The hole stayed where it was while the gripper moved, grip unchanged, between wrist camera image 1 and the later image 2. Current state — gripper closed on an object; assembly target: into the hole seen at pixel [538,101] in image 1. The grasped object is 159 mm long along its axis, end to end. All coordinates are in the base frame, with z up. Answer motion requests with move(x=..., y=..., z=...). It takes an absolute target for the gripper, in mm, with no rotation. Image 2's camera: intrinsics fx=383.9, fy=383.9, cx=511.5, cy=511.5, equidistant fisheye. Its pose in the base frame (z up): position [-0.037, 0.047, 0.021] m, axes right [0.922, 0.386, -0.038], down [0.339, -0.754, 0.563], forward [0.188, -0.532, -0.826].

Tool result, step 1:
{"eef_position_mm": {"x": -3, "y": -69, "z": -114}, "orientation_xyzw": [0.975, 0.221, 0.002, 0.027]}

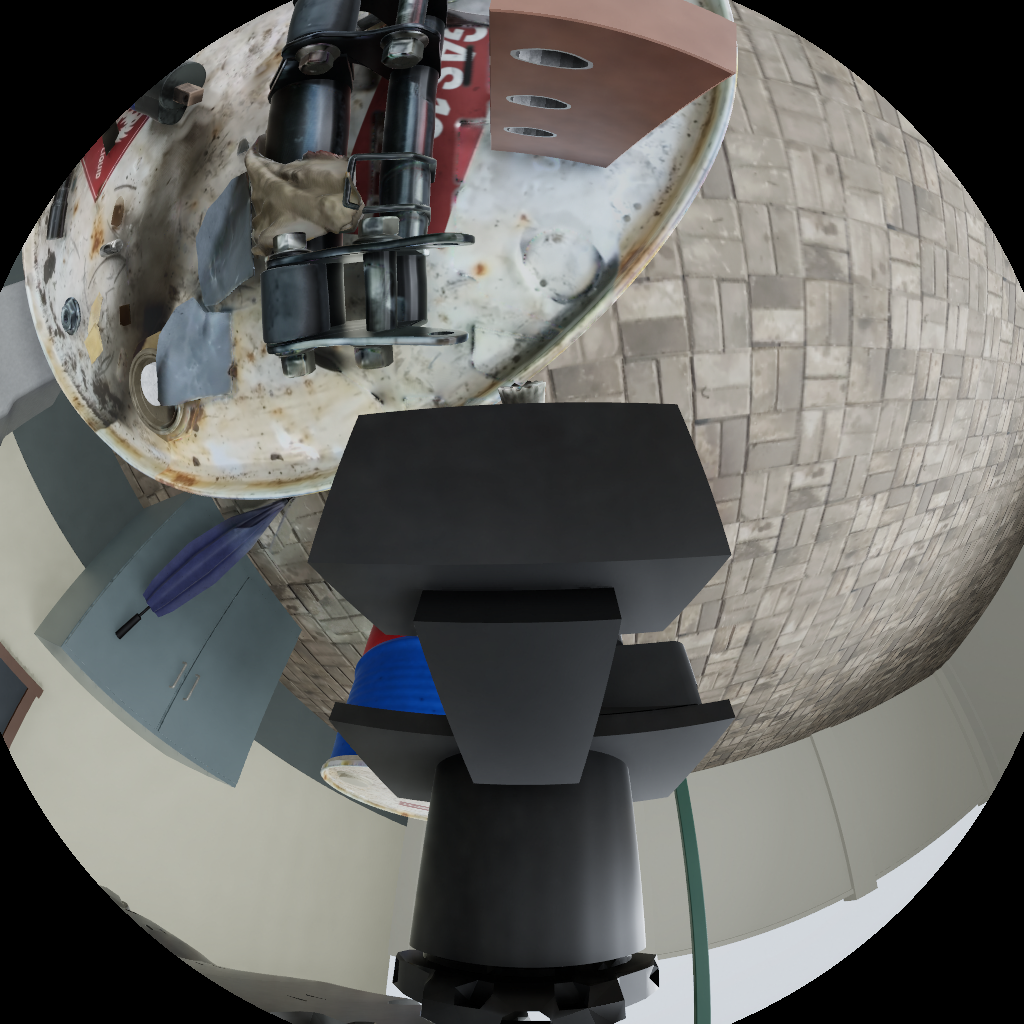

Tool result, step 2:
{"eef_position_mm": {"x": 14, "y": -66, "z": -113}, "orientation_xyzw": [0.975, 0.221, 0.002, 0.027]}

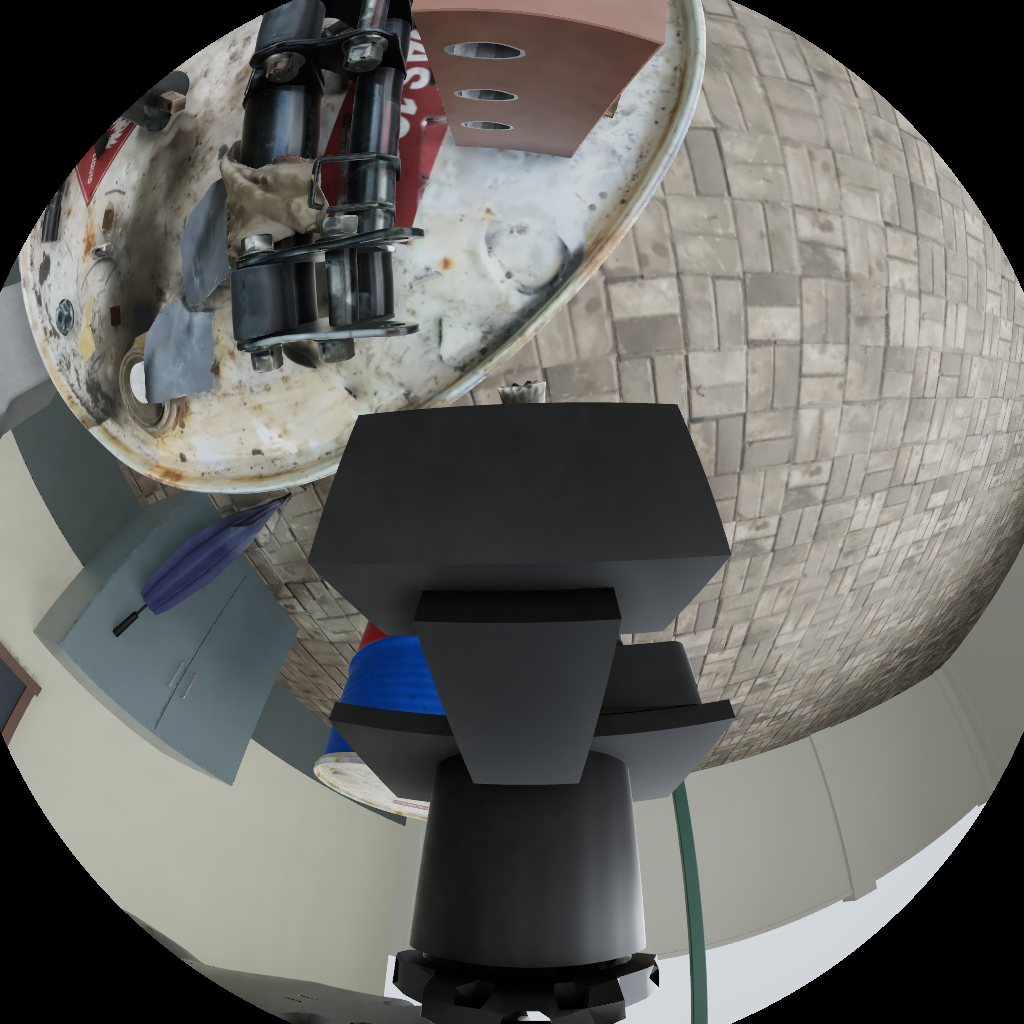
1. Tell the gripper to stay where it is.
move(x=14, y=-66, z=-113)

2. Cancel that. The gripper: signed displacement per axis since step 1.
{"x": 17, "y": 3, "z": 1}

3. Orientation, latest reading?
[0.975, 0.221, 0.002, 0.027]
